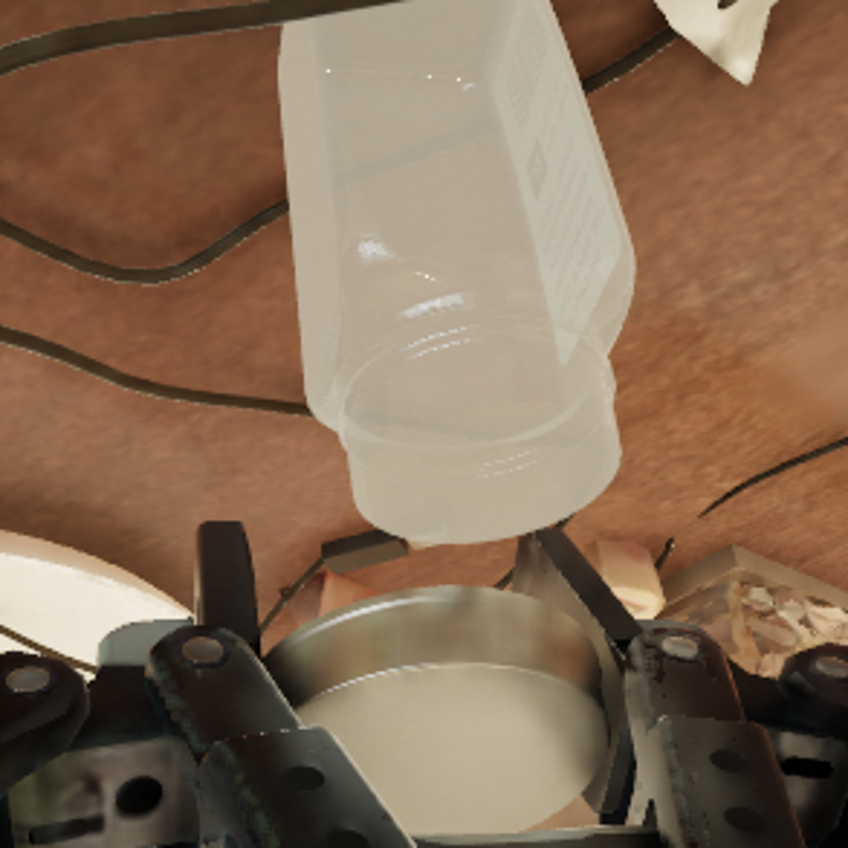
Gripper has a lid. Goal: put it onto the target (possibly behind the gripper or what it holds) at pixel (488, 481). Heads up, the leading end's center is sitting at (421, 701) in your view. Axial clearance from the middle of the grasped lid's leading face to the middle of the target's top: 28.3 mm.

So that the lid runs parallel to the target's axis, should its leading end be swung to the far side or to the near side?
Near side
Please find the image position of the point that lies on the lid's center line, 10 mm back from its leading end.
(430, 769)
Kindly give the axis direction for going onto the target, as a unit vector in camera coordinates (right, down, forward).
[-0.05, -0.87, 0.50]
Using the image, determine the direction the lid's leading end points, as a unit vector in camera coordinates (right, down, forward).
[-0.01, -0.70, 0.71]
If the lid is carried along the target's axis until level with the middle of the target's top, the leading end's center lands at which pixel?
(395, 502)
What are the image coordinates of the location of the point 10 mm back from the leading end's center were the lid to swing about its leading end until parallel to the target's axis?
(430, 778)
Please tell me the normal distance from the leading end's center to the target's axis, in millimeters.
12.9
